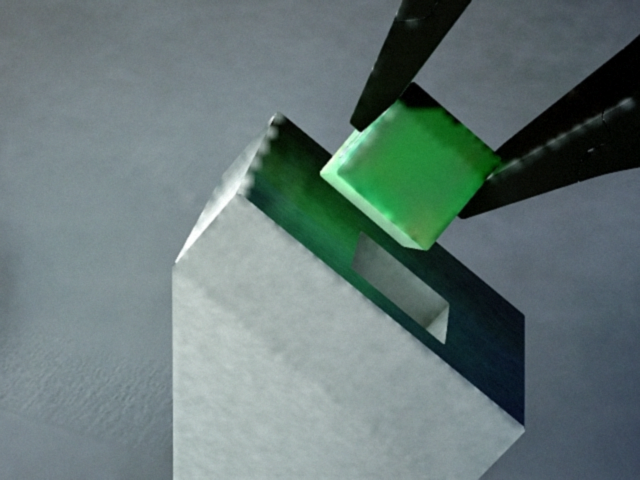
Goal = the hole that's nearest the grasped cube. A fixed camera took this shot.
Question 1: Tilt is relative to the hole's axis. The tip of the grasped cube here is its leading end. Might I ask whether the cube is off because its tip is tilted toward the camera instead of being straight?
Yes
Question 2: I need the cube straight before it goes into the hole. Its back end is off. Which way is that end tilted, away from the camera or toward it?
Away from the camera.
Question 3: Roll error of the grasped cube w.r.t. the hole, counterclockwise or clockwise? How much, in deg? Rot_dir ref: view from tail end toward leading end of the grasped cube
0°
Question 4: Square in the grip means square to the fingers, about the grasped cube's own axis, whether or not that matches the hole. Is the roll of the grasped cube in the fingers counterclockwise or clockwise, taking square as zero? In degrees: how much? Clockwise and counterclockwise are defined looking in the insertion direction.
0°
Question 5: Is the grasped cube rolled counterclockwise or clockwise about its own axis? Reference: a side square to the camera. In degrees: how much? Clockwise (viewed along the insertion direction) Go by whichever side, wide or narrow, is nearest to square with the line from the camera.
counterclockwise, 8°
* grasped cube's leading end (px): (371, 212)
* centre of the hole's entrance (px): (401, 286)
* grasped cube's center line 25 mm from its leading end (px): (440, 128)
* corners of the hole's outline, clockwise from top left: (360, 229), (449, 303), (444, 345), (350, 267)
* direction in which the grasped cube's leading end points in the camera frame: [-0.64, 0.77, -0.07]
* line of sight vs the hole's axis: 73°
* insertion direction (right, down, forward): [-0.63, 0.71, 0.30]
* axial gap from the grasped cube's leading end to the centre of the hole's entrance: 9 mm
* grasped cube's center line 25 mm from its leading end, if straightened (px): (442, 132)
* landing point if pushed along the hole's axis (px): (345, 240)
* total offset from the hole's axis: 17 mm
